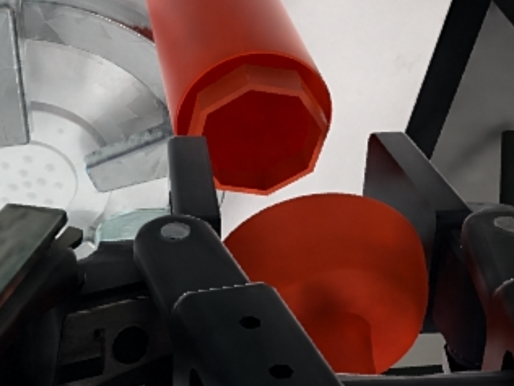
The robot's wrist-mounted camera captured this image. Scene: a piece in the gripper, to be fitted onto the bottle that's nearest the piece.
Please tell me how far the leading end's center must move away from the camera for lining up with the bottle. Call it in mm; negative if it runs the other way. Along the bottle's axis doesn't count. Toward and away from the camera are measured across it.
+5
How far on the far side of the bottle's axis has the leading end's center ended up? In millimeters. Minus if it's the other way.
-5
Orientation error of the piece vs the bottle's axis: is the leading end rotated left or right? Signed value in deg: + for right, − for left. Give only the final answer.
0
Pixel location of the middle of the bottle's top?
(258, 142)
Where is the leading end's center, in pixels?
(313, 274)
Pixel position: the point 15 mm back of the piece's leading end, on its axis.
(332, 345)
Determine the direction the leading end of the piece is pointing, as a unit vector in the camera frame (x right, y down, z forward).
[-0.03, -0.60, 0.80]
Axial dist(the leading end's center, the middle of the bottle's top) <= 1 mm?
No
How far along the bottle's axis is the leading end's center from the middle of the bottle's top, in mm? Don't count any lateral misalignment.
45 mm
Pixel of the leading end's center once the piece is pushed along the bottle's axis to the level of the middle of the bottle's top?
(270, 120)
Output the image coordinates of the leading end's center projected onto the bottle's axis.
(298, 298)
